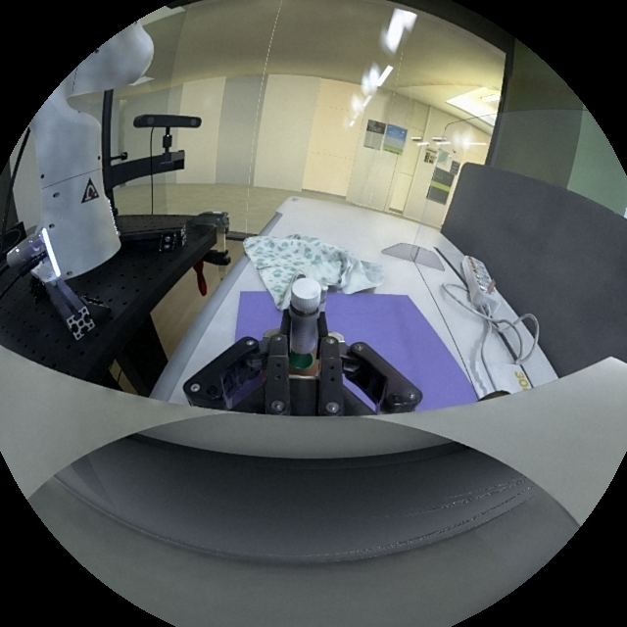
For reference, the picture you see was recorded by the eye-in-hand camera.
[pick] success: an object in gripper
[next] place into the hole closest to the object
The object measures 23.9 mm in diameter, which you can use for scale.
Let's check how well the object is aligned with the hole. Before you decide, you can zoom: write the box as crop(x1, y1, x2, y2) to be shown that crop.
crop(220, 250, 380, 410)
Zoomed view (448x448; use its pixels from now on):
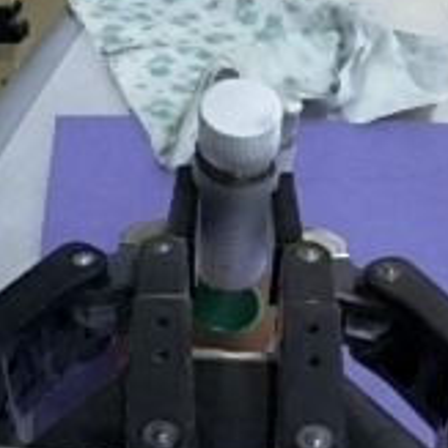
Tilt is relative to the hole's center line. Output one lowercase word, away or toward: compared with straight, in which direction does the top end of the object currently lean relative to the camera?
toward
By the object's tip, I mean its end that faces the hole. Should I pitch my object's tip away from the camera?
No.
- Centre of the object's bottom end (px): (230, 264)
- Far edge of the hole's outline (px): (228, 277)
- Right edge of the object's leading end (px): (263, 270)
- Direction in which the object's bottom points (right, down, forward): [-0.07, 0.62, 0.78]
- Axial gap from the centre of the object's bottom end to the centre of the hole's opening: 20.0 mm
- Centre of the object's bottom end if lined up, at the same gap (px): (230, 266)
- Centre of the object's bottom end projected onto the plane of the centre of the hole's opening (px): (223, 301)
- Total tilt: 13°
